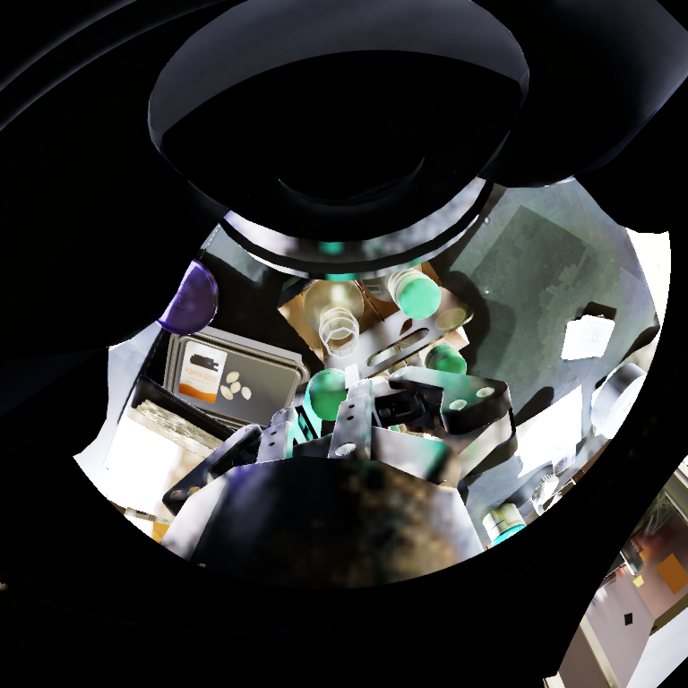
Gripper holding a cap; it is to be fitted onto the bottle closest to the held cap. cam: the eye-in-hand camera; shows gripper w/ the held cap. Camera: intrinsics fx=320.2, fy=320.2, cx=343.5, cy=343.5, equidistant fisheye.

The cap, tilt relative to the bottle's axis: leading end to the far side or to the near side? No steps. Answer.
near side
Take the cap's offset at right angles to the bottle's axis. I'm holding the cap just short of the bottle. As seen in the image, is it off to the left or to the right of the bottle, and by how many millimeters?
To the left, 11.3 mm
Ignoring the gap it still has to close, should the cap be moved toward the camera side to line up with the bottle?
Yes
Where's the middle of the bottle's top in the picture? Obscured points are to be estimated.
(342, 343)
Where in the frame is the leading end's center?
(330, 384)
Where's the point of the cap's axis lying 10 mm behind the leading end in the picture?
(332, 396)
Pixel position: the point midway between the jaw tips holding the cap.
(333, 388)
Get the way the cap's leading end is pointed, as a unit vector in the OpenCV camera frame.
[-0.17, -0.60, 0.78]
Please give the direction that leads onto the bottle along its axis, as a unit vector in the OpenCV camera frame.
[-0.11, -0.43, 0.89]
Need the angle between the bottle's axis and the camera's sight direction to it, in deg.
26°
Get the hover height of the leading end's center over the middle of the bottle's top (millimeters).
12.1 mm
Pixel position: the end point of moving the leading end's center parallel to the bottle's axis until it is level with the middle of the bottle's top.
(328, 373)
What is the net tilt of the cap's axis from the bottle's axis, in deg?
12°
